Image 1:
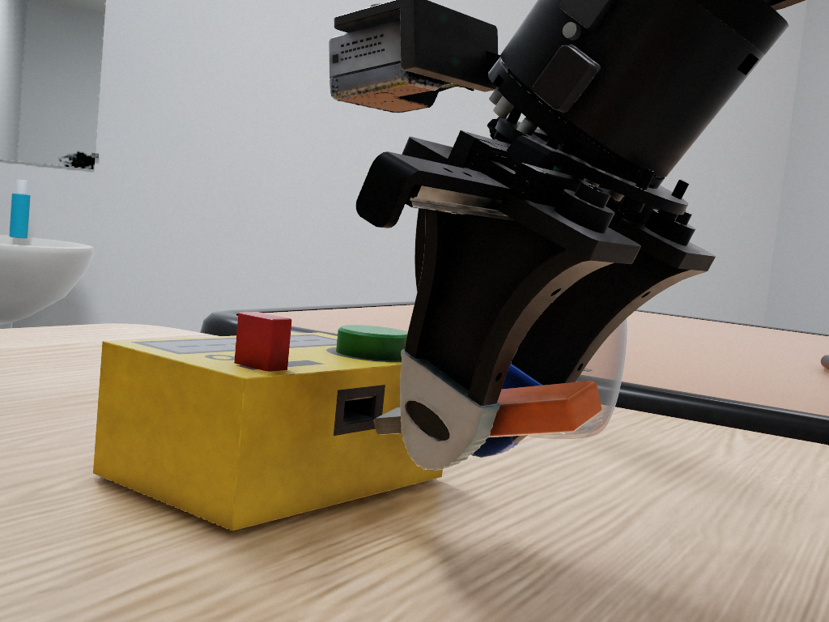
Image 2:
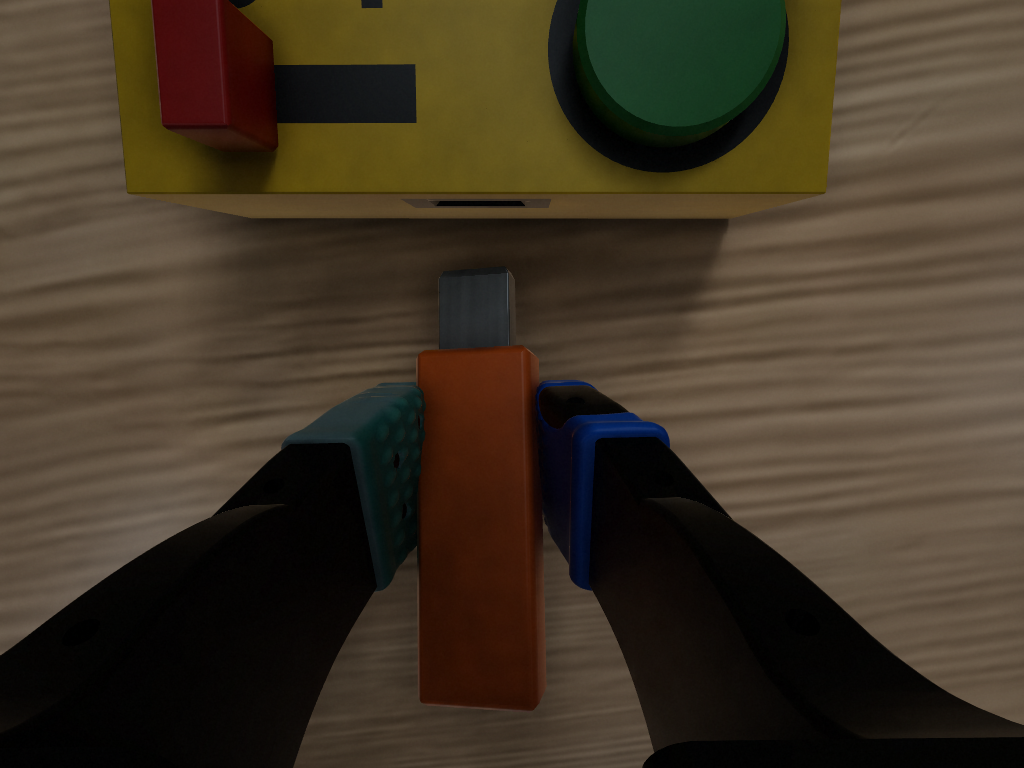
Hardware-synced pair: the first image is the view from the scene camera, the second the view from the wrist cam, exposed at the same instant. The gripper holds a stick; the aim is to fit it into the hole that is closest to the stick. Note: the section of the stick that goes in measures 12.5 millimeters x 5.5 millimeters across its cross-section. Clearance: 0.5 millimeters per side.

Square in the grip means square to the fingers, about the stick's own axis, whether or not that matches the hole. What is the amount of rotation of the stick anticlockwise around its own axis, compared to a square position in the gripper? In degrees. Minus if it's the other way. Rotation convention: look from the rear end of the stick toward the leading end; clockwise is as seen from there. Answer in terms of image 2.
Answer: +11
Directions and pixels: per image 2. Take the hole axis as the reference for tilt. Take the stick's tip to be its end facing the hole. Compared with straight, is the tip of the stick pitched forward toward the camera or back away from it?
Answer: The tip is pitched back away from the camera.
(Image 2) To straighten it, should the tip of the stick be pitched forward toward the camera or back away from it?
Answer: The tip should be pitched forward toward the camera.
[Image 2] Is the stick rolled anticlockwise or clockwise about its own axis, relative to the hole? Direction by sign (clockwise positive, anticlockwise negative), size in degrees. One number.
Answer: -11
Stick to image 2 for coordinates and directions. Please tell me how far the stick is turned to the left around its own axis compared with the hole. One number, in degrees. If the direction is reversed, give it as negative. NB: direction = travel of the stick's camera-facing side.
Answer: +11
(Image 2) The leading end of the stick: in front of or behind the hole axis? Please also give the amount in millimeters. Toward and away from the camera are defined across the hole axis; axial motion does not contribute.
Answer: behind, 2 mm
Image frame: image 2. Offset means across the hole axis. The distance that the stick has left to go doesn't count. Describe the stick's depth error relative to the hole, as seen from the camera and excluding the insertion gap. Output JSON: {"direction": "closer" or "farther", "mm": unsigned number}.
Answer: {"direction": "farther", "mm": 2}
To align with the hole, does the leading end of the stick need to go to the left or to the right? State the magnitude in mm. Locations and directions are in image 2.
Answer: 0 mm
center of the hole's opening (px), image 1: [359, 409]
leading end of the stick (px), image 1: [384, 421]
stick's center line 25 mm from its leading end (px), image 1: [448, 416]
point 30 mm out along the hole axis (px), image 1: [432, 428]
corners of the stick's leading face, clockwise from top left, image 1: [371, 418], [393, 407], [397, 423], [375, 435]
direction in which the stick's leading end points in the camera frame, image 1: [-0.80, 0.13, 0.58]
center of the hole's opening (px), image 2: [478, 203]
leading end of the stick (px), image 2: [476, 271]
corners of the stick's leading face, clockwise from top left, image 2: [437, 269], [508, 264], [515, 272], [447, 277]
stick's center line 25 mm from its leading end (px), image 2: [478, 414]
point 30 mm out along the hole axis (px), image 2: [480, 378]
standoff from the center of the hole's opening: 11 mm
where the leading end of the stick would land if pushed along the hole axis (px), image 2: [476, 204]
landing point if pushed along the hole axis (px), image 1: [358, 414]
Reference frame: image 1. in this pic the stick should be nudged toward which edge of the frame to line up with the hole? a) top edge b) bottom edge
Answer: a
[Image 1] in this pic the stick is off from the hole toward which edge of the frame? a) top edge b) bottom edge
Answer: b
